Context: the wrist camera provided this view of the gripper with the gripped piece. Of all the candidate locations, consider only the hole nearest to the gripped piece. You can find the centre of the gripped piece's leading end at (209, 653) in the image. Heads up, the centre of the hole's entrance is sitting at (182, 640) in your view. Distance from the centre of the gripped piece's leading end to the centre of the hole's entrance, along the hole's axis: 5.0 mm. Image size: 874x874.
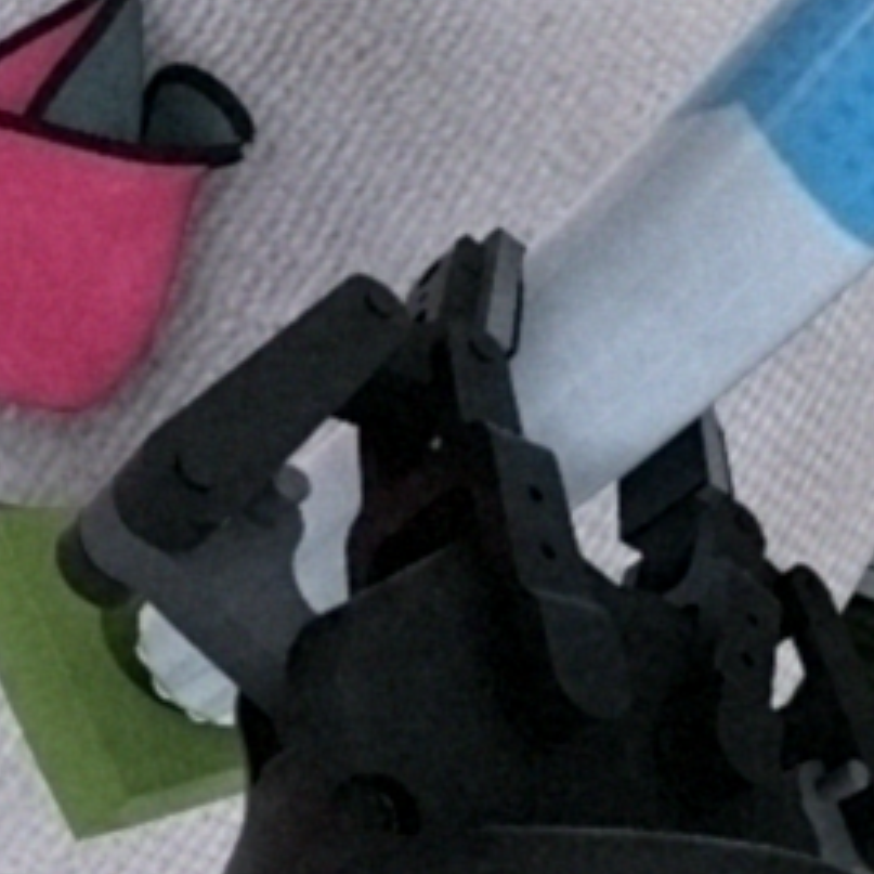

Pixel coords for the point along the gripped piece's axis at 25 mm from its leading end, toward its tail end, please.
(253, 621)
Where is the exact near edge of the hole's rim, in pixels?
(134, 685)
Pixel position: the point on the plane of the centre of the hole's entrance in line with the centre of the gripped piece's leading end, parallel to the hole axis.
(200, 661)
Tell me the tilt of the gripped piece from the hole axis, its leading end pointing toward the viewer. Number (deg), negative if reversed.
-9
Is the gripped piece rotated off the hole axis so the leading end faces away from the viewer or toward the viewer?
Away
